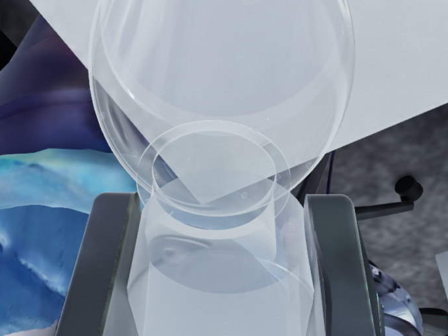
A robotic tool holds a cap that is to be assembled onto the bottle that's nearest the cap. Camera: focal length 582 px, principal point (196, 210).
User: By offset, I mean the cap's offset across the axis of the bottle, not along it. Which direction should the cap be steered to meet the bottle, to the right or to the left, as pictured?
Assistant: It should be steered to the left.
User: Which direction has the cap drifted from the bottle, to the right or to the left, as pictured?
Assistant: It has drifted to the right.
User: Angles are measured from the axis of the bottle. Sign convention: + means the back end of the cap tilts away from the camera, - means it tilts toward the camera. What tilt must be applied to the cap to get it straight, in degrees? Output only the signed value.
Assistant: +3
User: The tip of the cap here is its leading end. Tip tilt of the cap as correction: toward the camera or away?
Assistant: As correction, the tip should be tilted 3° toward the camera.
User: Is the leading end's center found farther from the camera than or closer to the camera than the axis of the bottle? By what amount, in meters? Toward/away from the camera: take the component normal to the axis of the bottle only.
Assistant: closer, 0.0104 m
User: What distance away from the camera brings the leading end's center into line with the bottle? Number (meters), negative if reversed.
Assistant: 0.0104
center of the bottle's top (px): (212, 188)
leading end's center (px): (223, 237)
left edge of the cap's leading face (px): (138, 232)
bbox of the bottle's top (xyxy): [136, 126, 290, 241]
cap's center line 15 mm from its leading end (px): (220, 305)
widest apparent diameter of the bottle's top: 155 px
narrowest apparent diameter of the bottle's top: 114 px
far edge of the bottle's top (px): (210, 241)
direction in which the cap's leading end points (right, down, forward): [0.06, -0.66, 0.75]
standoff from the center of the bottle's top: 0.0234 m
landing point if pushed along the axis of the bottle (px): (226, 151)
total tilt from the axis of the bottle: 3°
